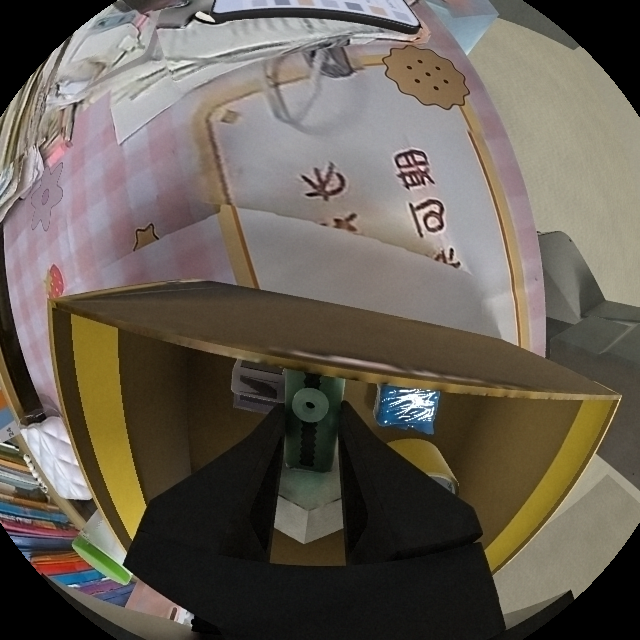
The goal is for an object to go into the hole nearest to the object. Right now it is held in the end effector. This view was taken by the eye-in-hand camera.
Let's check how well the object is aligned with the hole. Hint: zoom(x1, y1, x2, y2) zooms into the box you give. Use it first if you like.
zoom(240, 370, 400, 530)
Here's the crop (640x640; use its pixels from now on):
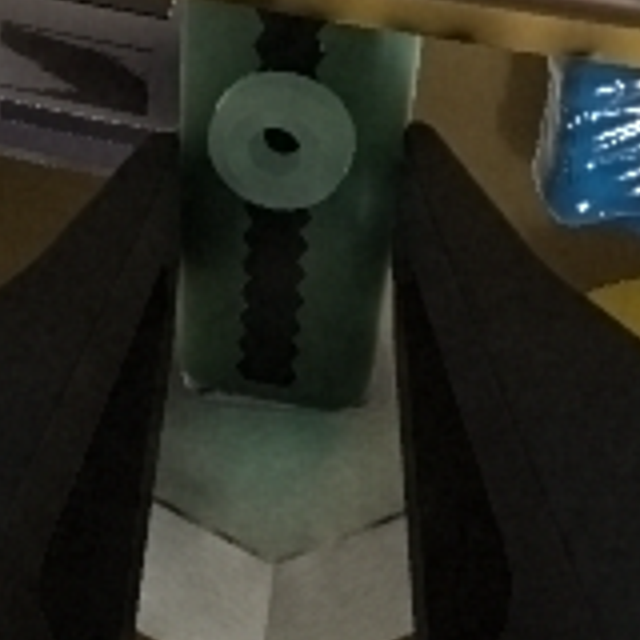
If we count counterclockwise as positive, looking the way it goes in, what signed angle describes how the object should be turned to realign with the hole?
11°
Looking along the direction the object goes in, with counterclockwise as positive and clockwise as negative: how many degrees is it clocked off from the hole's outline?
-11°
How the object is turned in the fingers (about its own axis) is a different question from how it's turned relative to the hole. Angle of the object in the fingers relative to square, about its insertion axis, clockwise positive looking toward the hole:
+11°
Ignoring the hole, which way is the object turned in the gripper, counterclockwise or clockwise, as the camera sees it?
It's turned clockwise in the gripper.
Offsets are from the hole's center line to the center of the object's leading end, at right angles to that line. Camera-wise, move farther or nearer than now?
Farther
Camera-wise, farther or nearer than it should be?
Nearer
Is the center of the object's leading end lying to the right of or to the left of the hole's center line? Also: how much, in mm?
left, 0.4 mm
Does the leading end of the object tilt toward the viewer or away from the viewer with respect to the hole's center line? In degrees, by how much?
toward, 1°
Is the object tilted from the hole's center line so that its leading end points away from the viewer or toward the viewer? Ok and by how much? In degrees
toward, 1°
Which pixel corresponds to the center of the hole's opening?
(281, 366)
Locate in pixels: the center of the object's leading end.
(276, 378)
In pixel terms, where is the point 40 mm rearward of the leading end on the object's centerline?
(298, 107)
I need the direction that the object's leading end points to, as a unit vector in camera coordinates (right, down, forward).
[-0.08, 0.98, 0.18]
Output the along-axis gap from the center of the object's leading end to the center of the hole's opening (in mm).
0.3 mm
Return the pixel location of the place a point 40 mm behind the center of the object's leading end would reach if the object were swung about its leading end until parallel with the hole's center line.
(306, 110)
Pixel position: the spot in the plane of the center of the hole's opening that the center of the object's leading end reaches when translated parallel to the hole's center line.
(276, 380)
